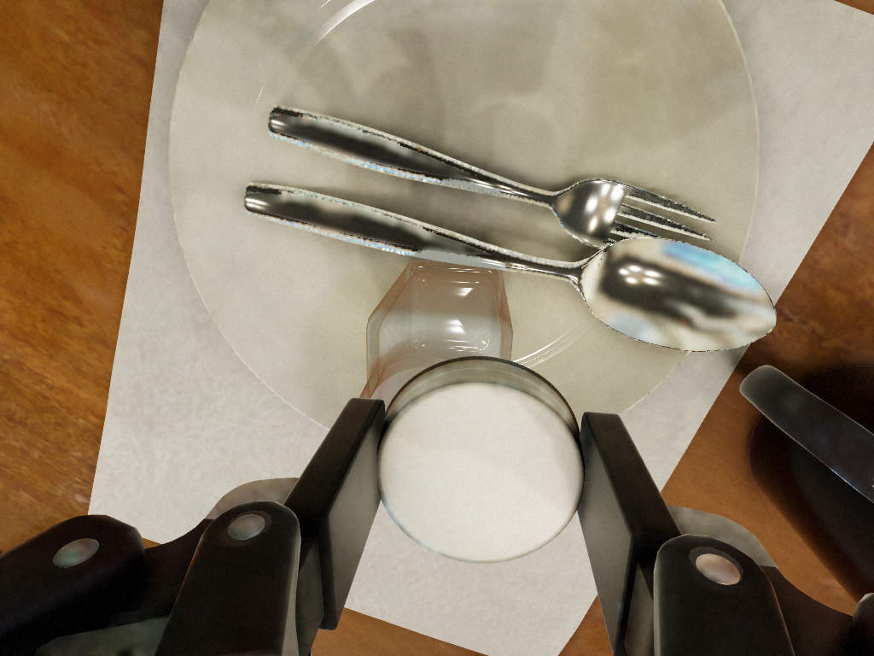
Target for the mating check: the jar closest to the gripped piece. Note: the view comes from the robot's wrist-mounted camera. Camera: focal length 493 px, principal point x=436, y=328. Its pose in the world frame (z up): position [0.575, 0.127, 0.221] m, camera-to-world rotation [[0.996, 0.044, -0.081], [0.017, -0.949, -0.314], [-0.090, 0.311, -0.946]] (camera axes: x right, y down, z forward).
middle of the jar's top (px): x=428, y=427
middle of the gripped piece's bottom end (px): x=478, y=448
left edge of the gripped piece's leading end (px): x=380, y=435
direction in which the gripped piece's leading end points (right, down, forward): [0.09, -0.29, 0.95]
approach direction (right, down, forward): [0.09, -0.31, 0.95]
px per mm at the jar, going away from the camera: 3.6
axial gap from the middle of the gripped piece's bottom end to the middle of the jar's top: 13 mm
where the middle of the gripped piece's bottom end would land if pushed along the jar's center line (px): x=479, y=420

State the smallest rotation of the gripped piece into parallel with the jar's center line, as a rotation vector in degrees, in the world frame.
[1, 0, 0]

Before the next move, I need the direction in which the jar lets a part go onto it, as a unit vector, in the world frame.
[0.00, 0.00, -1.00]

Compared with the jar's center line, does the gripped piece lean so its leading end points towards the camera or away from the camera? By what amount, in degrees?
1° away

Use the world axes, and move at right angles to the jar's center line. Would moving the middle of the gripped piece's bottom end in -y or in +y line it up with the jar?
-y

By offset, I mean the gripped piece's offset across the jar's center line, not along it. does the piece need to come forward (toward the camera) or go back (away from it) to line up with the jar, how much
back, 4 mm

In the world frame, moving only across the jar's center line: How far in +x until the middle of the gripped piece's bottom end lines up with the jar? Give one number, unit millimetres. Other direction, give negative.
-12
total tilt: 1°
